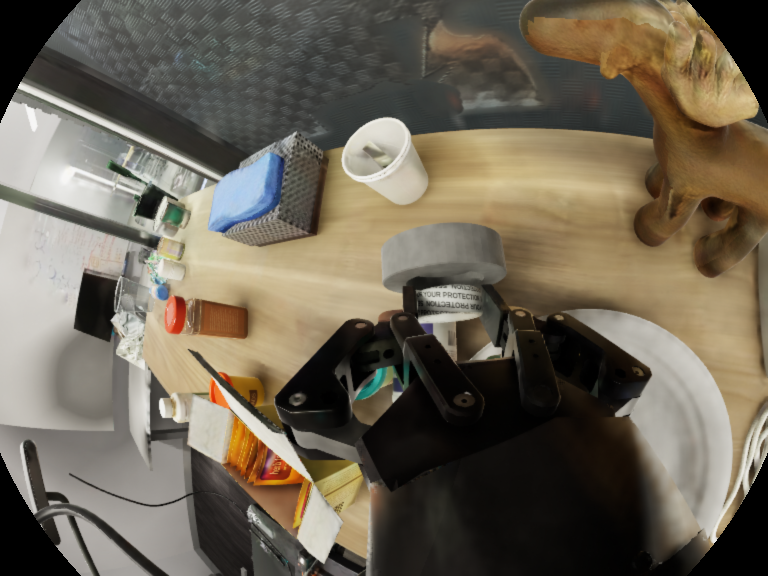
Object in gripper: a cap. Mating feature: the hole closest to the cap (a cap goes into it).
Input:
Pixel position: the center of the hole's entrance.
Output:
(445, 282)
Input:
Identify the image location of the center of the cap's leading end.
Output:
(447, 292)
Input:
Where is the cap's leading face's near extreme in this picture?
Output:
(446, 284)
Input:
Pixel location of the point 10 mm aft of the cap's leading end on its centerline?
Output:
(448, 309)
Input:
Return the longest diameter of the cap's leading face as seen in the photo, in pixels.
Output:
66
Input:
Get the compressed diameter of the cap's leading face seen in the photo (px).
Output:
15
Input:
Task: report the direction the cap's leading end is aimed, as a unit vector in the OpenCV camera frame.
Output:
[-0.03, -0.97, 0.25]
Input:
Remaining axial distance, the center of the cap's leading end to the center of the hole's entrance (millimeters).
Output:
5.4 mm
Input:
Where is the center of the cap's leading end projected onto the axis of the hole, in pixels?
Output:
(445, 291)
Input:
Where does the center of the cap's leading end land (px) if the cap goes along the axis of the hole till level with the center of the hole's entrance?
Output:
(446, 283)
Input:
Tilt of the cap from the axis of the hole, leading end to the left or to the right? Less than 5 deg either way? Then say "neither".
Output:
neither
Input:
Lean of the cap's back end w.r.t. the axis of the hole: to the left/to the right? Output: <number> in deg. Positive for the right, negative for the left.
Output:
0
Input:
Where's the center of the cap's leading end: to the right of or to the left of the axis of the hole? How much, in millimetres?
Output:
0.9 mm right
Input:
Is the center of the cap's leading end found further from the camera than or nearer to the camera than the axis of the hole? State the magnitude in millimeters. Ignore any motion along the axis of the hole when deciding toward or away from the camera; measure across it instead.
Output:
Hard to tell from this view: probably between 0.0 mm and 11.0 mm further. A closer look or another angle would help.
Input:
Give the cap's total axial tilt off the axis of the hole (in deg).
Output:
1
